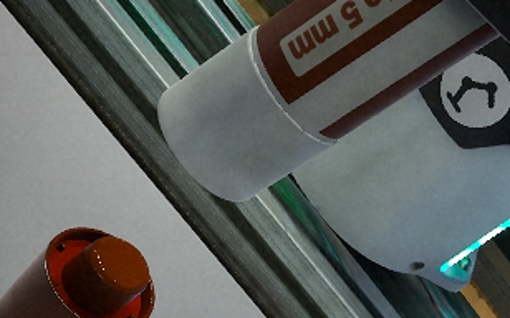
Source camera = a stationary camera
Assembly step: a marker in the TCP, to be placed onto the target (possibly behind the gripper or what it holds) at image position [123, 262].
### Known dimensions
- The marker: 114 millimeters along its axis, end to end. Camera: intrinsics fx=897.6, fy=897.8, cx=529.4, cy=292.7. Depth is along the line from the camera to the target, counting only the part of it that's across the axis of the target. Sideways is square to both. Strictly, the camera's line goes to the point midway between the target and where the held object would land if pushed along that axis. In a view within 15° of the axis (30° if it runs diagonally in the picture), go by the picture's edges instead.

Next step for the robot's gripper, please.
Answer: Swing the marker's tail end 4 degrees toward the top of the picture and 6 degrees to the near side, pivoting on its leading end. Move the marker 5 mm toward the bottom of the picture and 3 mm to the far side. Then guide it straight on.
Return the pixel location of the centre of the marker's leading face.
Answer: (208, 146)
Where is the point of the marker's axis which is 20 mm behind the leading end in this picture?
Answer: (318, 71)
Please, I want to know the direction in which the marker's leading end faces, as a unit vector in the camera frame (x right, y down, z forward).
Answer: [-0.84, 0.45, 0.30]
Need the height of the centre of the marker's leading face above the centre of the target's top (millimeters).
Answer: 29 mm
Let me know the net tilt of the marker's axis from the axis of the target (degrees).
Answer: 7 degrees
